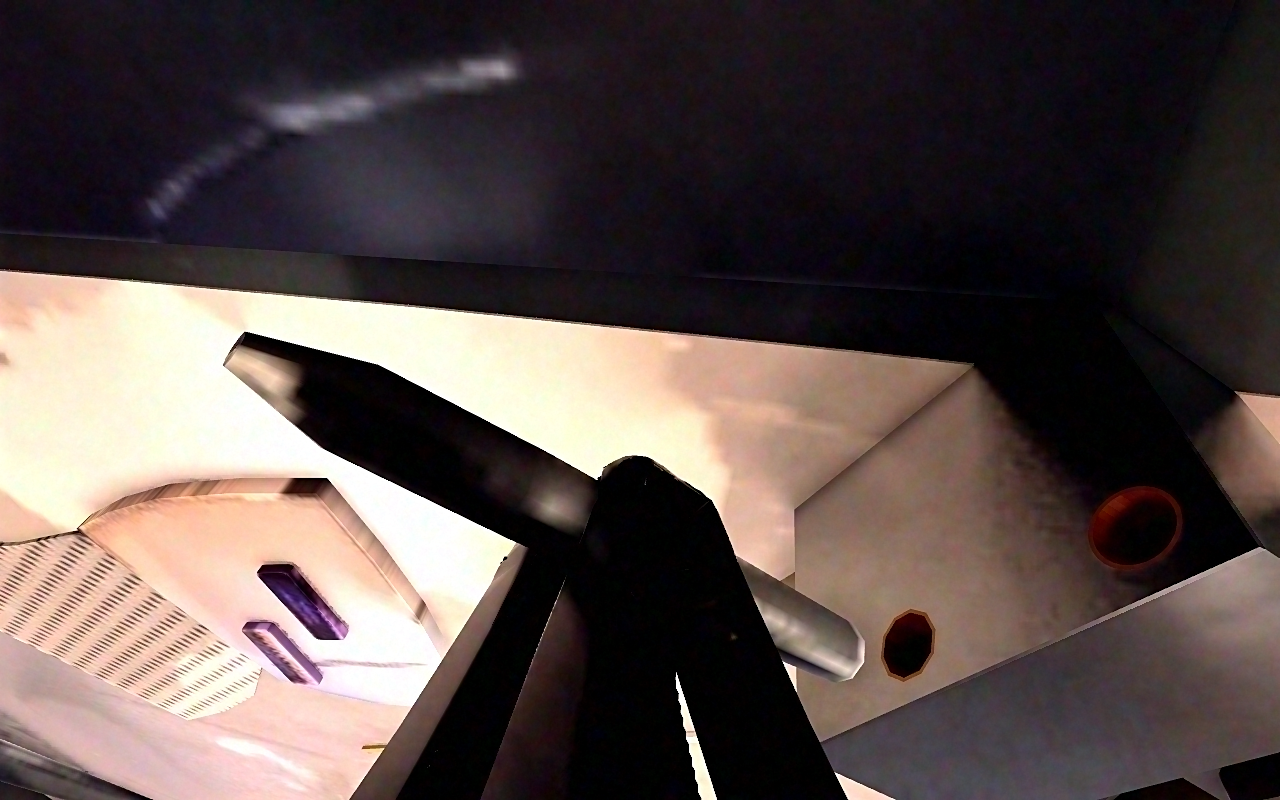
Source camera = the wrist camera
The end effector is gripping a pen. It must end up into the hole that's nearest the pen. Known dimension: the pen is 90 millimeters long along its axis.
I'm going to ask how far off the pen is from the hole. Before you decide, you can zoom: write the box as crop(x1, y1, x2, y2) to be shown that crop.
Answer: crop(670, 480, 990, 800)
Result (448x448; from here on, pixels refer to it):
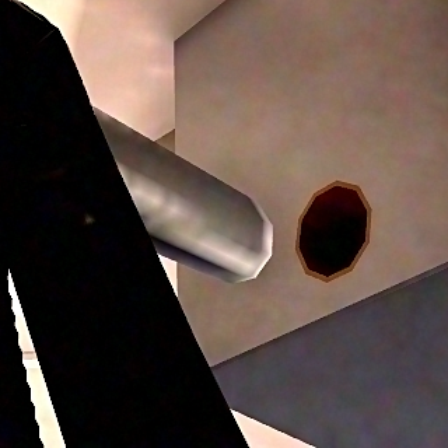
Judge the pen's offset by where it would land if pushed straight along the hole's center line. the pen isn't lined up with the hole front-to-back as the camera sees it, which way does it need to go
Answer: back, away from the camera
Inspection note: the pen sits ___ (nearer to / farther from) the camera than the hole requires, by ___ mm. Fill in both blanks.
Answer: Nearer to, 4 mm
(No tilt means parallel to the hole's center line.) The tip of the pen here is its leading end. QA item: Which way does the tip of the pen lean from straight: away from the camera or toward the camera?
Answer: The tip leans 25° away from the camera.
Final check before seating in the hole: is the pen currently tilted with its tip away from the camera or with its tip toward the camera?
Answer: It is tilted with its tip 25° away from the camera.
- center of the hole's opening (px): x=332, y=229
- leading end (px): x=232, y=237
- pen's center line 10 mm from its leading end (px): x=186, y=214
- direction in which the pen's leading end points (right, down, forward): [0.66, 0.47, 0.59]
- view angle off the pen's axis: 30°
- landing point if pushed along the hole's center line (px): x=332, y=288
